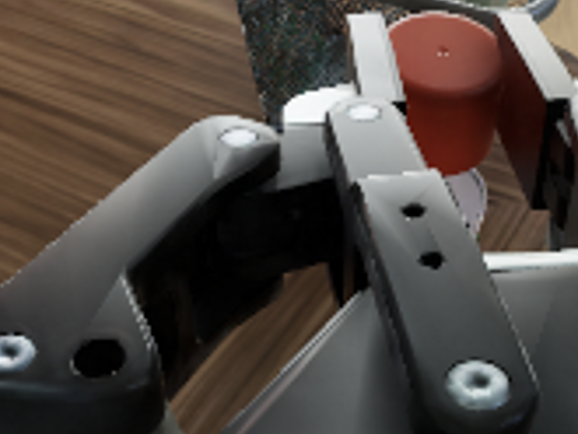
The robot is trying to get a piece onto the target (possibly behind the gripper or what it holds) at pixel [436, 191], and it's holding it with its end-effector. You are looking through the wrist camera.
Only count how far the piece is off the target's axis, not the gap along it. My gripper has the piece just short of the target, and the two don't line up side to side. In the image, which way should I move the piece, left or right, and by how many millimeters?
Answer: Right, 4.2 mm
